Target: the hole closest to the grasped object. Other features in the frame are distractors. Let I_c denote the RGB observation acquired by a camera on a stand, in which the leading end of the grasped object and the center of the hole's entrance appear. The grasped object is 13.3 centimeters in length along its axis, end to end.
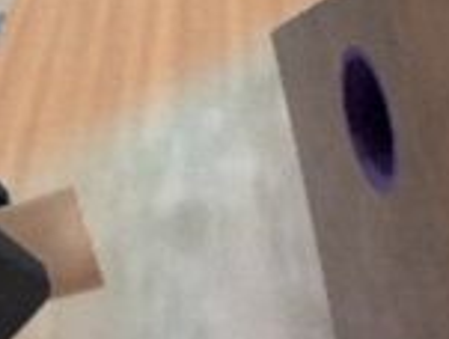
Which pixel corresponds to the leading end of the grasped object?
(89, 235)
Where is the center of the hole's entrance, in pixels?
(367, 120)
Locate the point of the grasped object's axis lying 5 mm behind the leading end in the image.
(44, 249)
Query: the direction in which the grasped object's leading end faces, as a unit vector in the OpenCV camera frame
[0.94, -0.29, 0.17]
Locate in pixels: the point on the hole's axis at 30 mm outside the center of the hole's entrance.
(94, 183)
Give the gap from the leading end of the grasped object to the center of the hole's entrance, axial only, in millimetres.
31.8 mm
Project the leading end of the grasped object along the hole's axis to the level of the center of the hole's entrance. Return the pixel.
(374, 167)
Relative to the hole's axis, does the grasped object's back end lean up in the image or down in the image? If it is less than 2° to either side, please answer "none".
down
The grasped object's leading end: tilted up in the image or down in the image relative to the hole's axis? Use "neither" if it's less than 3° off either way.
up
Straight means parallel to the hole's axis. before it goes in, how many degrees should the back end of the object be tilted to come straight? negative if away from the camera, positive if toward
-4°
